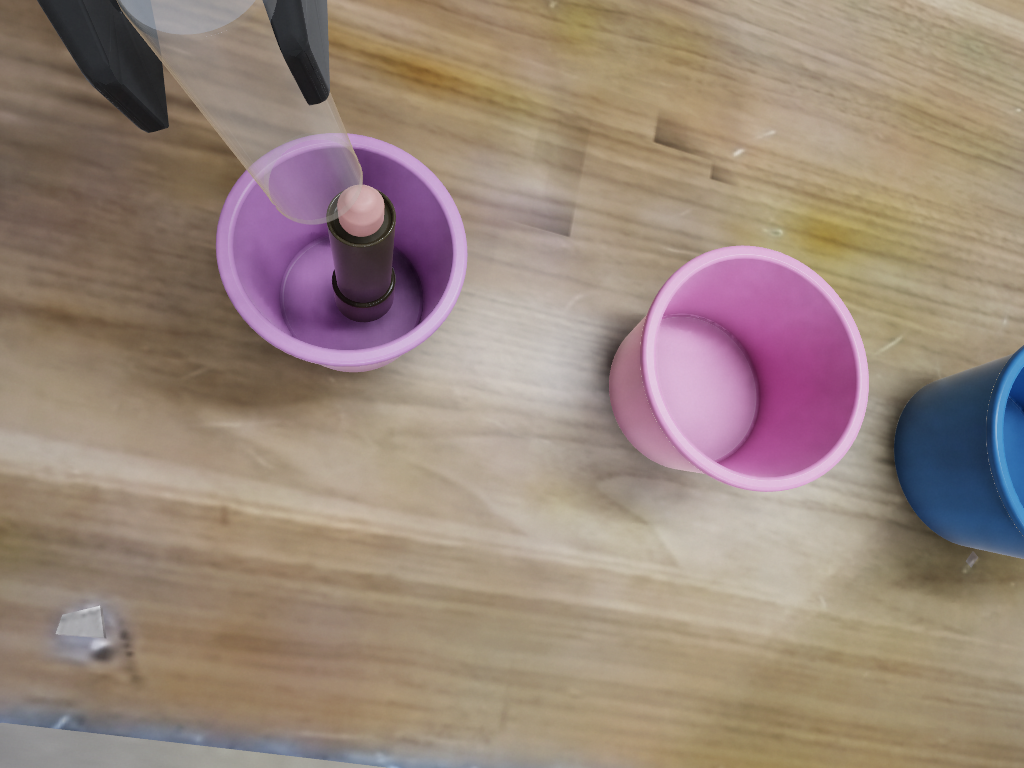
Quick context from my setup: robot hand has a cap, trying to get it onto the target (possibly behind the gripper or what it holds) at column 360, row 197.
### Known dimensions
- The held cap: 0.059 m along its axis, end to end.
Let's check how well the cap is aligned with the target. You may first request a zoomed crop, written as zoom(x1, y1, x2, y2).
zoom(210, 50, 440, 280)
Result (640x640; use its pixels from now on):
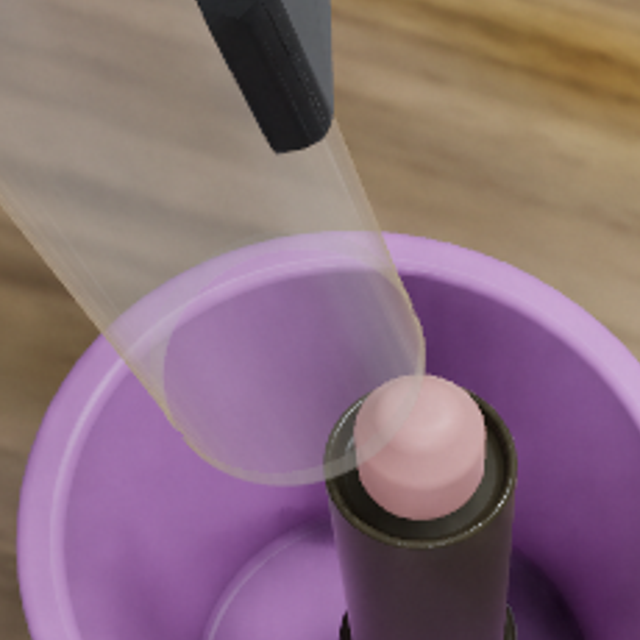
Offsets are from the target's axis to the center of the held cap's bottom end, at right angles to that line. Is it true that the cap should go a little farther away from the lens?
No
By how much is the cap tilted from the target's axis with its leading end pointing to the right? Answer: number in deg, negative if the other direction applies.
10
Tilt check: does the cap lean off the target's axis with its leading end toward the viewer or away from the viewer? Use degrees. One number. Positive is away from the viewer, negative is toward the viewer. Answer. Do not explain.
1
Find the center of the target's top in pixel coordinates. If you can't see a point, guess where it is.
(419,409)
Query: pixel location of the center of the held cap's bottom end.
(294,366)
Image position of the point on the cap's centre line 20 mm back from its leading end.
(213,234)
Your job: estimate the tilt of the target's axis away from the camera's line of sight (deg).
26
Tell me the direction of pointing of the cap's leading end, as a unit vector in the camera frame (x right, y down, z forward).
[-0.04, 0.12, 0.99]
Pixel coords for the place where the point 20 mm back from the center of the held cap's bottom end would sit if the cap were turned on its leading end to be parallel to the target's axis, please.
(263,222)
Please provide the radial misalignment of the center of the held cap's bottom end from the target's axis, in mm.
9.6
